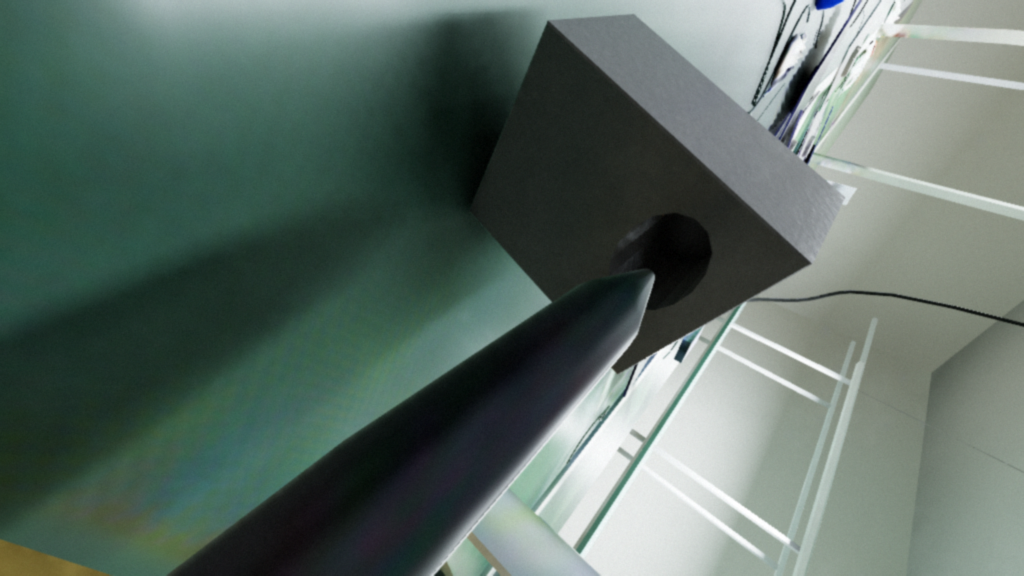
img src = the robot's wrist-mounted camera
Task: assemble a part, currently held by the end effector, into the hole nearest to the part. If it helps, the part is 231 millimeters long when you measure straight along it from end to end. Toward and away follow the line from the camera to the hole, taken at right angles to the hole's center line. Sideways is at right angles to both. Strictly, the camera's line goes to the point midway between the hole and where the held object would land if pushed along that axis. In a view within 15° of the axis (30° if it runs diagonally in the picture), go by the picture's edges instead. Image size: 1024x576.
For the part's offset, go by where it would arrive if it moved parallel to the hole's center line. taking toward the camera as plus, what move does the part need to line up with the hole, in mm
-4.5 mm
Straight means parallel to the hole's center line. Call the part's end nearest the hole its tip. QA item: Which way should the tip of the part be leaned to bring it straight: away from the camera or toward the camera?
The tip should be leaned 11° away from the camera.
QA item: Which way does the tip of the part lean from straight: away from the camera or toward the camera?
The tip leans 11° toward the camera.
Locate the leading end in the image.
(644, 278)
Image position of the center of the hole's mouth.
(654, 265)
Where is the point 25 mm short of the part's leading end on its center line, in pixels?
(585, 330)
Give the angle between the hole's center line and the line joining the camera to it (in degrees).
36
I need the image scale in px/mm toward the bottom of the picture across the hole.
3.4
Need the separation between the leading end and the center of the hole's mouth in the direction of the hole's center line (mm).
13.1
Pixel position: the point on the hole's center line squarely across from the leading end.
(633, 285)
